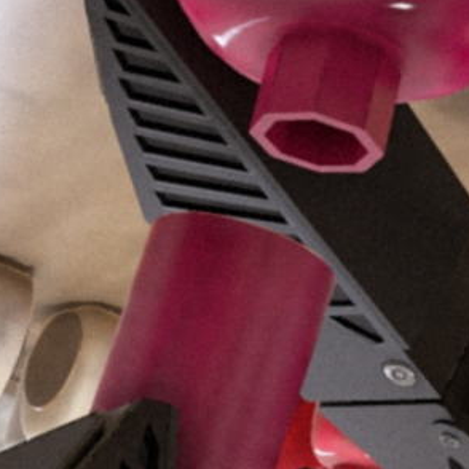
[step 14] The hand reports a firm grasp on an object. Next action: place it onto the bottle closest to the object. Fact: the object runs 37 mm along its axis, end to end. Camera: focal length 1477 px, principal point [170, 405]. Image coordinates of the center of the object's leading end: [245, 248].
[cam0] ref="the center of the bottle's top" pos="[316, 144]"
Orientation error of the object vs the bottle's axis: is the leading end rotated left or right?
Right

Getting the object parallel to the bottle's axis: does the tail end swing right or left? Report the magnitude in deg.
4° right

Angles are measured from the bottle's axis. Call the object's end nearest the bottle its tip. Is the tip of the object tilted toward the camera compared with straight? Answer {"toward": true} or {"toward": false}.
{"toward": true}

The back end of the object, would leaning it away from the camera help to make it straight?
No

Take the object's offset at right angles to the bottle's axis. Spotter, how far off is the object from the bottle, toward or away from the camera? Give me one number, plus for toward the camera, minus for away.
+6 mm

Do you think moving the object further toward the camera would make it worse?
Yes
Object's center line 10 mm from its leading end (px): [212, 348]
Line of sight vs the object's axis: 74°
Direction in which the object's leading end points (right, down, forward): [0.31, -0.94, 0.16]
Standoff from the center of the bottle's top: 15 mm
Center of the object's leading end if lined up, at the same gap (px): [283, 280]
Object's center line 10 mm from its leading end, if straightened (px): [220, 349]
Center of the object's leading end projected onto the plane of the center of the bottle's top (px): [280, 107]
